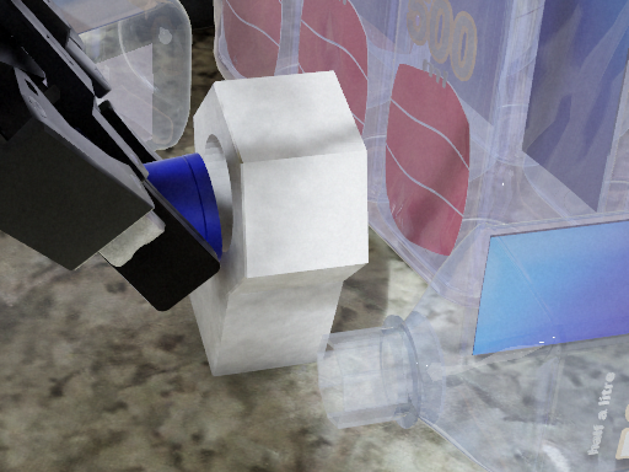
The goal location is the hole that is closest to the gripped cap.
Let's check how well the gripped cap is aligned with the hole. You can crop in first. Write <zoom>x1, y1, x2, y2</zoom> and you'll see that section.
<zoom>90, 90, 330, 330</zoom>
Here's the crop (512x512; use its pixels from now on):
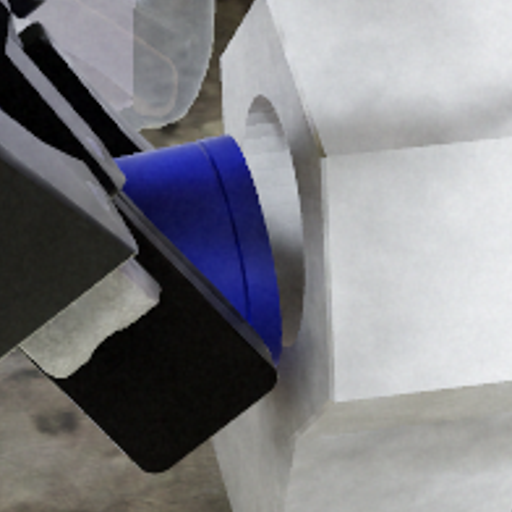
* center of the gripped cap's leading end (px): x=249, y=251
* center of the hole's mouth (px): x=272, y=221
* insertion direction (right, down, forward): [0.96, -0.11, 0.27]
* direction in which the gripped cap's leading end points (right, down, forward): [0.95, -0.20, 0.24]
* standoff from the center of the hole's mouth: 0.0031 m
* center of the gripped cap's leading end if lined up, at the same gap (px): x=250, y=223
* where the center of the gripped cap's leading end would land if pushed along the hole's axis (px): x=272, y=249
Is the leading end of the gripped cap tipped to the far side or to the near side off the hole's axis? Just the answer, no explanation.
near side
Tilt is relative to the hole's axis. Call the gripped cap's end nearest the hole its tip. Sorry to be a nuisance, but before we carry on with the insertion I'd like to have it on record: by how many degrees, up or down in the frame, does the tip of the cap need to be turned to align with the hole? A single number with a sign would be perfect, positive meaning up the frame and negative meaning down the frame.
-5.0°
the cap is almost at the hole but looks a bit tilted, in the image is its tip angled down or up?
its tip is angled up.
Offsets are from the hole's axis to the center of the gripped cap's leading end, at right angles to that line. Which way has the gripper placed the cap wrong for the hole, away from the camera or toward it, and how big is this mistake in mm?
Away from the camera, 2.4 mm.
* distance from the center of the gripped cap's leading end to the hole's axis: 0.0044 m
